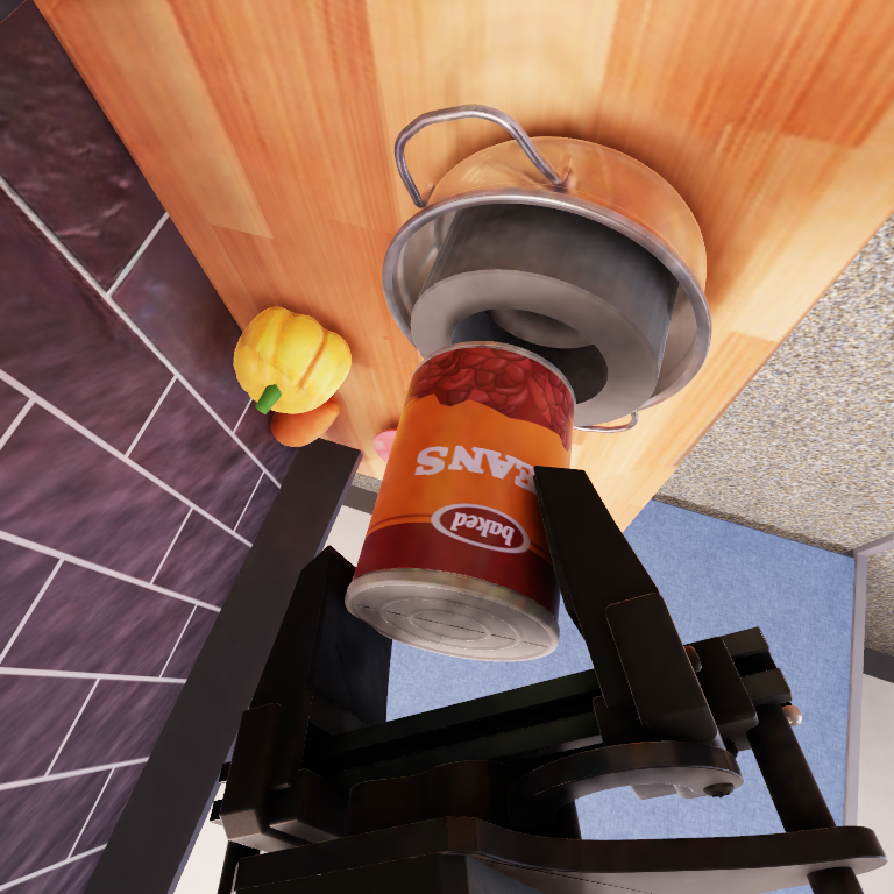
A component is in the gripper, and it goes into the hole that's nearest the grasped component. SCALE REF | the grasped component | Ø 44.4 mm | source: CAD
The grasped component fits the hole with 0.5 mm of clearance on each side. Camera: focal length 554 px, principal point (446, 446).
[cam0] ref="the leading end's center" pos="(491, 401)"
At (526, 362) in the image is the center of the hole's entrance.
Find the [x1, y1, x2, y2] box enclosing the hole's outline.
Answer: [451, 308, 607, 406]
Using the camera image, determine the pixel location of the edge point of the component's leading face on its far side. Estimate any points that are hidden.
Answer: (478, 447)
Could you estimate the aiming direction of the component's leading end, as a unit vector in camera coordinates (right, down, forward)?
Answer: [0.19, -0.80, 0.56]
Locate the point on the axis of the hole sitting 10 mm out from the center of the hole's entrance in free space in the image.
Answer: (517, 392)
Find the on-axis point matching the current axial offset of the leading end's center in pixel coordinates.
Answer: (509, 413)
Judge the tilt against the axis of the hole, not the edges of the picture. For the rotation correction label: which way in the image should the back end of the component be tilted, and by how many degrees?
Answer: Left, 7.0°
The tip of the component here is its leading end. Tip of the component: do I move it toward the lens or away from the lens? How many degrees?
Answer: Toward the lens, 11.9°
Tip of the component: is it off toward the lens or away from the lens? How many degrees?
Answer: Away from the lens, 11.9°
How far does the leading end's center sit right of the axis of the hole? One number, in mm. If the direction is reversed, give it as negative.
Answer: -5.8
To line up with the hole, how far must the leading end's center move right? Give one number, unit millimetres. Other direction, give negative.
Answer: 5.8
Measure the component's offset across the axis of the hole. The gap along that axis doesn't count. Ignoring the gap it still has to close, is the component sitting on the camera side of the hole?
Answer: Yes
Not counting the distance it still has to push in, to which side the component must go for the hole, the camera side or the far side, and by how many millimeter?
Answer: To the far side, 3.4 mm.
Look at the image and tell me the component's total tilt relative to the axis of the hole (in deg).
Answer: 13.7°
